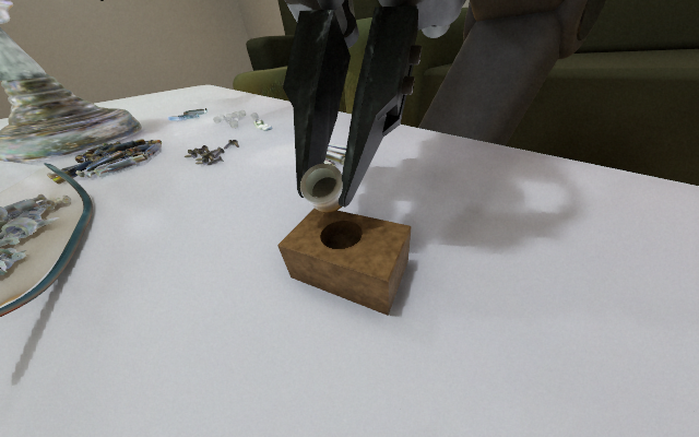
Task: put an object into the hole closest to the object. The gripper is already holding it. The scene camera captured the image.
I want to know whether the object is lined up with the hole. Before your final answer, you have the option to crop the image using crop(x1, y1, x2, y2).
crop(280, 160, 400, 280)
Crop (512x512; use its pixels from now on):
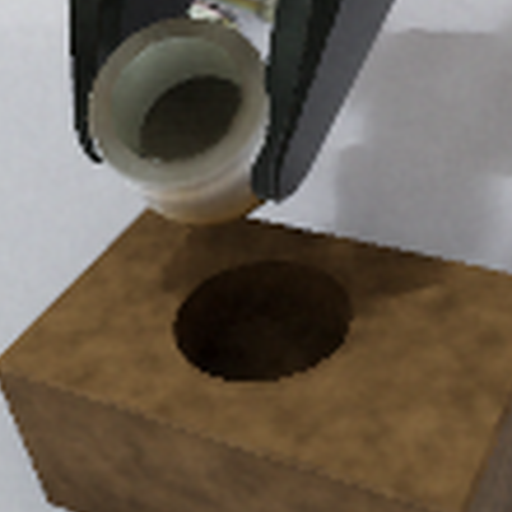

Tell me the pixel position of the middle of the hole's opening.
[262, 316]

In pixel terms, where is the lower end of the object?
[217, 156]

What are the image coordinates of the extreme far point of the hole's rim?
[252, 262]

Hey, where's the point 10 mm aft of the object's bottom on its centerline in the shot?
[181, 107]

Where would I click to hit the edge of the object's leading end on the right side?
[294, 136]

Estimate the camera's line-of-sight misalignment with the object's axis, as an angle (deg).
29

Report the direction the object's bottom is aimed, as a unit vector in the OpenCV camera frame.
[0.20, 0.30, 0.93]

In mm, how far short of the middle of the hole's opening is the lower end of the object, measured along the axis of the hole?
11.1 mm

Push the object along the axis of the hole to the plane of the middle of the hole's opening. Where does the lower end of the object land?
[234, 254]

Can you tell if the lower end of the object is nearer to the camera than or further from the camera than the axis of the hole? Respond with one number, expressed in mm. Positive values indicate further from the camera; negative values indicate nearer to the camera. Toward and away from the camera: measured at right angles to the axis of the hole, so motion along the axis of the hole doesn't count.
9.7

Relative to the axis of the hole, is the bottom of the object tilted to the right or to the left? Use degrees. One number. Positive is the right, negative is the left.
12

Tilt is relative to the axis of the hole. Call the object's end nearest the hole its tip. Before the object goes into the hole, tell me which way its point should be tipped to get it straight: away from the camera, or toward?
Toward

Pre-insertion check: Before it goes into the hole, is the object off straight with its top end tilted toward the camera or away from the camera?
Its top end is tilted 32° toward the camera.
